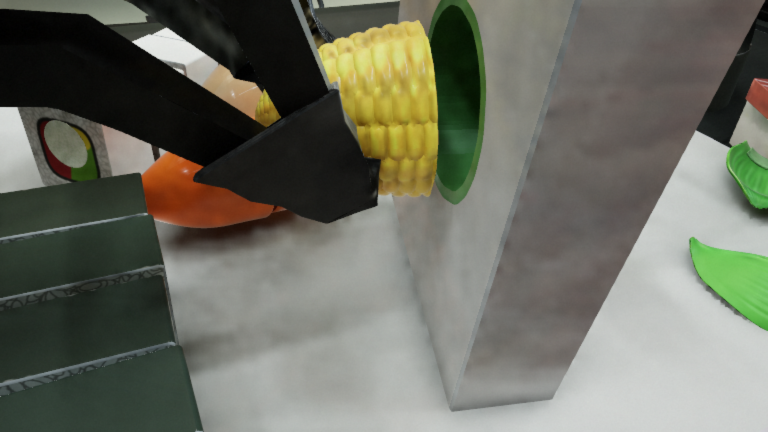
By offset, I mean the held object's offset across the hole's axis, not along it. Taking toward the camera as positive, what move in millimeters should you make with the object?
3.7 mm

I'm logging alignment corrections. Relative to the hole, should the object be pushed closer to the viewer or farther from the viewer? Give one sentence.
It should be pushed closer to the viewer.

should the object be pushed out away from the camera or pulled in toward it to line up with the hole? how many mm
pulled in toward the camera, 3.7 mm

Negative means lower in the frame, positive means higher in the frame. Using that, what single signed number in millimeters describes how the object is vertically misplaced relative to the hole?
-2.1 mm

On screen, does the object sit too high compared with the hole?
No

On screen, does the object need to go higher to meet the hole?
Yes

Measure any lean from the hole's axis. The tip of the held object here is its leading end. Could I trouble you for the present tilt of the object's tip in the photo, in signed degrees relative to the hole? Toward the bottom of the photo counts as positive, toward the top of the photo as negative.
-2°

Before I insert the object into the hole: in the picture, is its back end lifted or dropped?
Dropped

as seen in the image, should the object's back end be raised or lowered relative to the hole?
it should be raised.

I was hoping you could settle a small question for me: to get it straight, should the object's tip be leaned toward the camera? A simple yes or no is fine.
No

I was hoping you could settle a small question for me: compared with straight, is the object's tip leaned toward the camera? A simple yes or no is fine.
Yes
